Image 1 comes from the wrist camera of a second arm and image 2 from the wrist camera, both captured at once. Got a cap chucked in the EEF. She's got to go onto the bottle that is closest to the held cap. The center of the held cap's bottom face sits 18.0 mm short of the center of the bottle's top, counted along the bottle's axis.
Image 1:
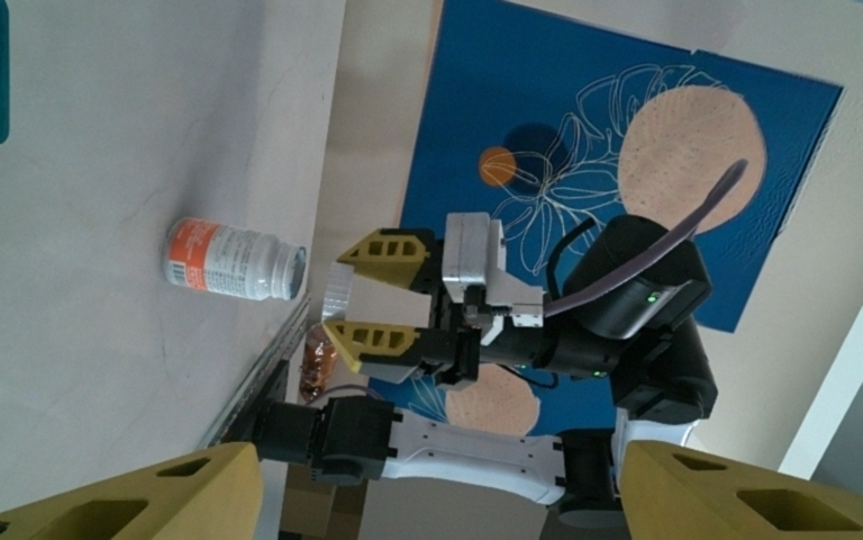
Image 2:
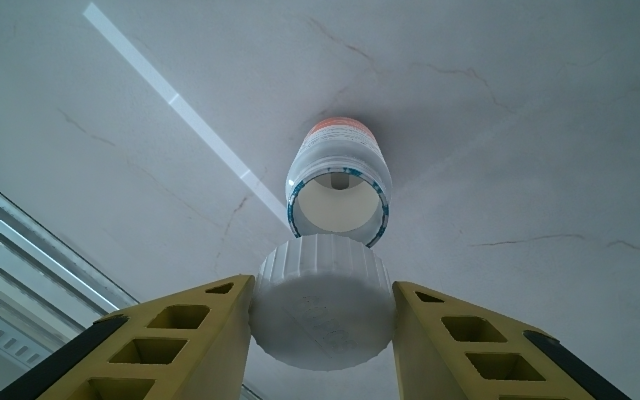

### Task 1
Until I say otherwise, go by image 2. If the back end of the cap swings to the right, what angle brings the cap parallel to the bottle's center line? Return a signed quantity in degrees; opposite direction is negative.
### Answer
-3.6
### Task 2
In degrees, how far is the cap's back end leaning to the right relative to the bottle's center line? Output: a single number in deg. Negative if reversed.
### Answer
3.6
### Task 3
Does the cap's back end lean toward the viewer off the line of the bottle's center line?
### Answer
no
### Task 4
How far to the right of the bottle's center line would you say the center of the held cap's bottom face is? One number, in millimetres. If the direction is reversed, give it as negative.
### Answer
-3
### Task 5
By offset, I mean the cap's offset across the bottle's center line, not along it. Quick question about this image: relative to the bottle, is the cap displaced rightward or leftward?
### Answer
It's displaced leftward.
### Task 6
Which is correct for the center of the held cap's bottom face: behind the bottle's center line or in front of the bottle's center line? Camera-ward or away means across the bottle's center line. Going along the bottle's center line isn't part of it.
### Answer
behind
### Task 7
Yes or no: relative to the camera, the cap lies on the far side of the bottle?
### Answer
Yes
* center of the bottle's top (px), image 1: (298, 273)
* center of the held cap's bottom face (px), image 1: (326, 292)
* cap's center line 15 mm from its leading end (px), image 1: (348, 295)
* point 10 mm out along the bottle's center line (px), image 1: (314, 276)
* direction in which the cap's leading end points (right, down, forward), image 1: [-0.97, -0.17, -0.16]
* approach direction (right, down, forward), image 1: [-0.98, -0.20, -0.06]
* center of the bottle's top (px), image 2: (337, 216)
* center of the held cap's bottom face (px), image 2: (322, 287)
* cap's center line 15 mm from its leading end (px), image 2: (322, 327)
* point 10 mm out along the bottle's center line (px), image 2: (337, 230)
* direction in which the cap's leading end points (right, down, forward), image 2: [0.01, -0.49, 0.87]
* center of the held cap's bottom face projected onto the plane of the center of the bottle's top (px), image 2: (325, 254)
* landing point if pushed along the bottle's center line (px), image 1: (300, 287)
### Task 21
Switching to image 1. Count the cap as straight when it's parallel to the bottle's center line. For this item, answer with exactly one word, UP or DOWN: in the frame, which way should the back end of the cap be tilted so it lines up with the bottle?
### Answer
DOWN
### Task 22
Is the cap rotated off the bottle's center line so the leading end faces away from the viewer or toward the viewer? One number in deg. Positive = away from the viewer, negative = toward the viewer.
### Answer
-5.7
